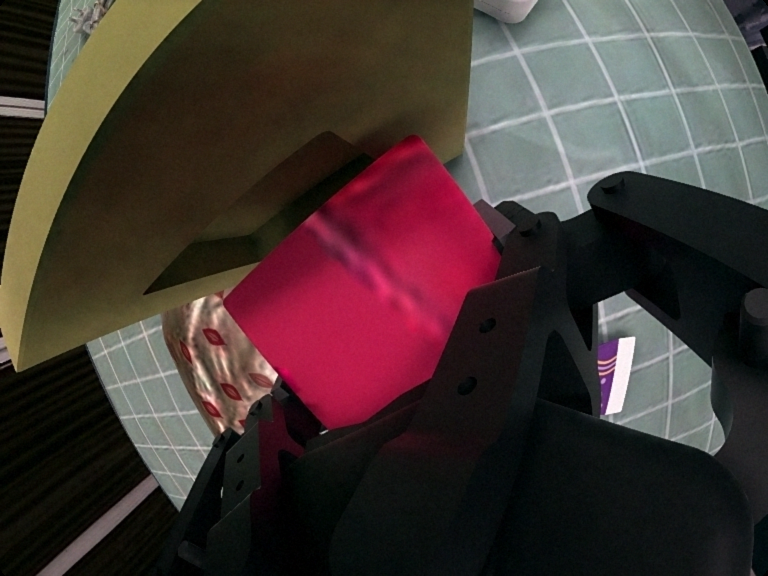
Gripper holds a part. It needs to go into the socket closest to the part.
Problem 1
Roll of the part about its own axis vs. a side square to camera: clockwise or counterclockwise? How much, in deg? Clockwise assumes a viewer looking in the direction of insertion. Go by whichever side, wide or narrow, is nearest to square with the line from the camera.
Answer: counterclockwise, 16°

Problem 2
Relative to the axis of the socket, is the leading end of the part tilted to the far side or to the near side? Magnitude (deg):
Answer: near side, 2°

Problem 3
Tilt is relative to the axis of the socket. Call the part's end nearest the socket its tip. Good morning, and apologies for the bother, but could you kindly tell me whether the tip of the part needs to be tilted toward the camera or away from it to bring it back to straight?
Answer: Away

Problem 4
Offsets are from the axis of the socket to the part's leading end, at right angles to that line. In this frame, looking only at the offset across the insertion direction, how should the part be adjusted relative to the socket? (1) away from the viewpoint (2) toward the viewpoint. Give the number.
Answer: 2

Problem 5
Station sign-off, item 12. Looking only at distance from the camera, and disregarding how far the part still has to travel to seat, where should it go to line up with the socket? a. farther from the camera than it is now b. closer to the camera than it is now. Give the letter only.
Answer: b

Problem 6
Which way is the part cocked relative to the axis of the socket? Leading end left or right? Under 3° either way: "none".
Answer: left

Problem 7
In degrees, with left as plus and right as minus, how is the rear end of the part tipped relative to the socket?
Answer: -8°

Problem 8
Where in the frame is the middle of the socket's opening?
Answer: (280, 221)

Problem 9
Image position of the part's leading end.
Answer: (340, 214)

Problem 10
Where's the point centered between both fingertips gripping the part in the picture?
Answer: (400, 289)

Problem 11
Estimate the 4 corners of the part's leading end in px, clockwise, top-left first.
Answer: (218, 303), (414, 129), (427, 160), (307, 255)

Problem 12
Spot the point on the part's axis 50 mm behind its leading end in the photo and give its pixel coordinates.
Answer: (426, 327)

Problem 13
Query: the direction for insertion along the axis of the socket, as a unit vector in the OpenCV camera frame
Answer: [-0.50, -0.86, -0.08]

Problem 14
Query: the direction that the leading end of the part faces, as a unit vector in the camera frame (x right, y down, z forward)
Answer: [-0.61, -0.79, -0.12]

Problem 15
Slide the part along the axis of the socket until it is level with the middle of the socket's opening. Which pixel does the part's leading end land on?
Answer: (330, 198)
